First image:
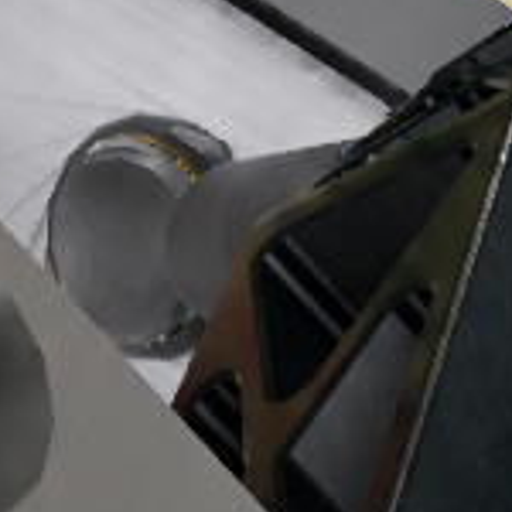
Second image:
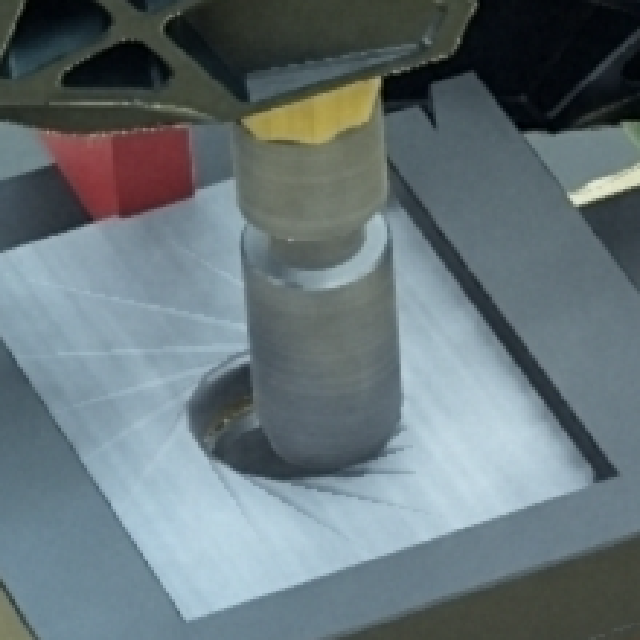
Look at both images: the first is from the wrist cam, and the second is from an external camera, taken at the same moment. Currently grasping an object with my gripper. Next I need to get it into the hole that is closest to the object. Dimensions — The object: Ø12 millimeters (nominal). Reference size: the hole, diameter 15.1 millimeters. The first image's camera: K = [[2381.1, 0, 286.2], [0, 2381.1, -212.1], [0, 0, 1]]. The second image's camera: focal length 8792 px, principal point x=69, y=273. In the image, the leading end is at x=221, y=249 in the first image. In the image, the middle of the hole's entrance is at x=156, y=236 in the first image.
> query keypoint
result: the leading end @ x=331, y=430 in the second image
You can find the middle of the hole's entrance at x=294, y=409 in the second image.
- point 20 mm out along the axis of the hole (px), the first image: x=317, y=209
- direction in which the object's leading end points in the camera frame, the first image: [-0.56, 0.23, 0.79]
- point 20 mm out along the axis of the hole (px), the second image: x=277, y=218
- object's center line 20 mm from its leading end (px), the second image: x=315, y=240
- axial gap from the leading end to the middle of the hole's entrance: 0.9 mm
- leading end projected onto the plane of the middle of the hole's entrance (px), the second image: x=332, y=439
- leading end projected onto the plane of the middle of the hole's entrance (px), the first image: x=215, y=250

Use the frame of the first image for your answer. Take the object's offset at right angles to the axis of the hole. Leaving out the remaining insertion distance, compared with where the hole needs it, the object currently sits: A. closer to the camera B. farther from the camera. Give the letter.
B

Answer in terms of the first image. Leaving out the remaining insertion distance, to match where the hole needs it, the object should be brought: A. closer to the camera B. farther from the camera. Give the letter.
A

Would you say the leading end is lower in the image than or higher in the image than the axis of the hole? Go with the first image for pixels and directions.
lower

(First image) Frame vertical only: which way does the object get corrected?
Toward the top

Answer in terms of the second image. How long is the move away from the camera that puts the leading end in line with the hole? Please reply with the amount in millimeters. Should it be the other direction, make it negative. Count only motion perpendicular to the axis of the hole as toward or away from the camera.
4.1

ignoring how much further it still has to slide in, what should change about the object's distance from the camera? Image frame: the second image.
make it farther
